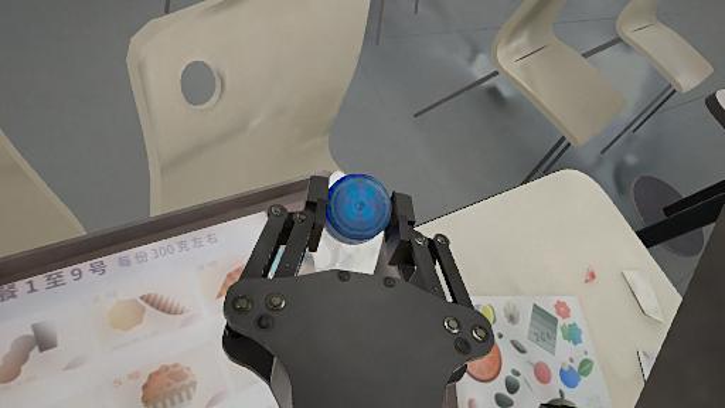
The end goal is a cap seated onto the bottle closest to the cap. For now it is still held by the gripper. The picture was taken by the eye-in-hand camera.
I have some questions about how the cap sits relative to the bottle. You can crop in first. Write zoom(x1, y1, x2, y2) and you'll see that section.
zoom(260, 130, 410, 280)
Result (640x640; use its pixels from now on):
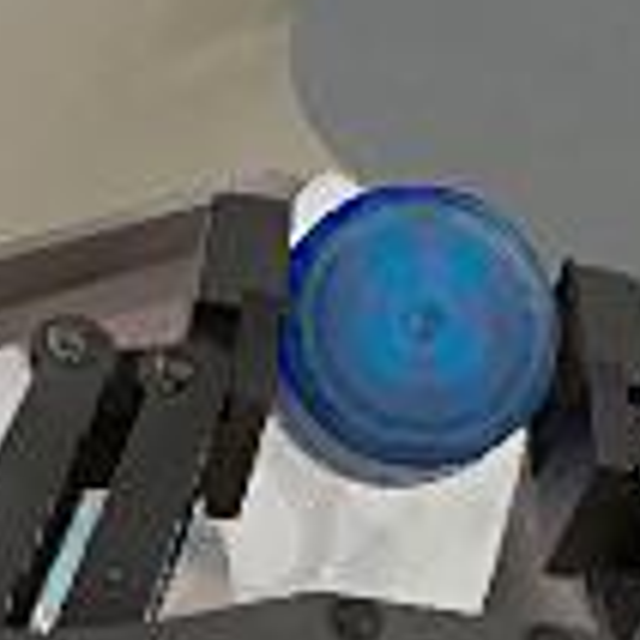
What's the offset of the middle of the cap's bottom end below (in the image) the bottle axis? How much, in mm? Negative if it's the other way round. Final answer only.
-7.3
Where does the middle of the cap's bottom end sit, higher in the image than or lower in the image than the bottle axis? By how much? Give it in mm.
higher, 7.3 mm
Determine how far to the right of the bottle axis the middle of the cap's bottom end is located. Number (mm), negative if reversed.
8.5
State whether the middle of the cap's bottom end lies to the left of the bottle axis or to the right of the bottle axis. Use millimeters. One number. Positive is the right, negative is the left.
8.5
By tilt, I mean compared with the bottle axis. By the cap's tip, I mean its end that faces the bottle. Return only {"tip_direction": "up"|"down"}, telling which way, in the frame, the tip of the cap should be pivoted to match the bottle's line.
{"tip_direction": "down"}
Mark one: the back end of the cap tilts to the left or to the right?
left
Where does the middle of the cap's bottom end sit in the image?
(389, 352)
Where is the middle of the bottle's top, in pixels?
(246, 497)
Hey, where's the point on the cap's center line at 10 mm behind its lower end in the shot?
(409, 334)
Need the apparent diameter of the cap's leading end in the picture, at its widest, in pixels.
275 px
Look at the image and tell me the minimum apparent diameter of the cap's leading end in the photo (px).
262 px
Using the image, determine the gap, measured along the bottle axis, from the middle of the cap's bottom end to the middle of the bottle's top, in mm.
30.3 mm
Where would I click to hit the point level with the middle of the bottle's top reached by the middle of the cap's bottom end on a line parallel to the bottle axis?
(313, 453)
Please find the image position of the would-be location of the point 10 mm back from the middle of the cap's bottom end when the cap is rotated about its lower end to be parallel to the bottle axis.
(418, 312)
